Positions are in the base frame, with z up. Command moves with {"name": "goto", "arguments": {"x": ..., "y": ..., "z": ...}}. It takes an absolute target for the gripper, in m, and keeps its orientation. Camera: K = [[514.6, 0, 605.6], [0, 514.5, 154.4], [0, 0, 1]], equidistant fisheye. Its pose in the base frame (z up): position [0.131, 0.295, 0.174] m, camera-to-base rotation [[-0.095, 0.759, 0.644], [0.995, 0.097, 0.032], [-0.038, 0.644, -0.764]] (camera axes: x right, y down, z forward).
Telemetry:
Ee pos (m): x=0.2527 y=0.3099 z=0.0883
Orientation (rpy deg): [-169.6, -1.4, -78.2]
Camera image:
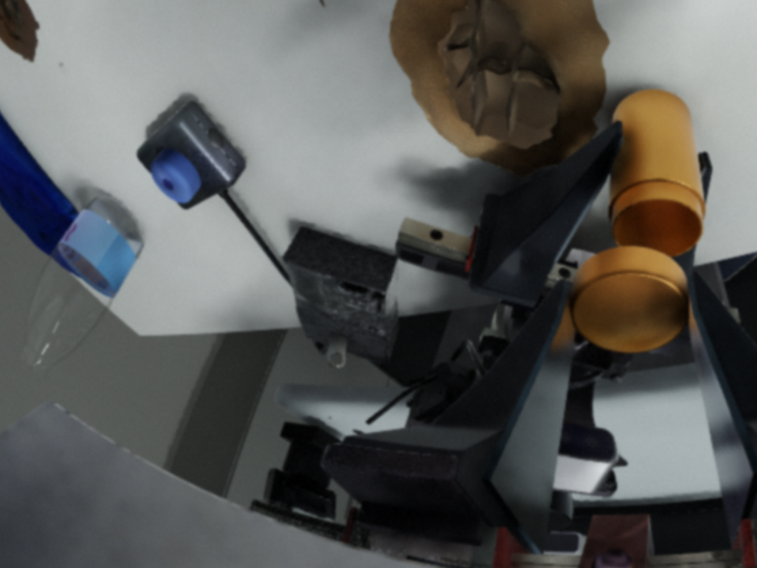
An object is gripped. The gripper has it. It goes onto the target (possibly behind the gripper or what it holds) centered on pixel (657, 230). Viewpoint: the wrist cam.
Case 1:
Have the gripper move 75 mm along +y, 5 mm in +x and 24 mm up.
{"name": "goto", "arguments": {"x": 0.2577, "y": 0.3849, "z": 0.1123}}
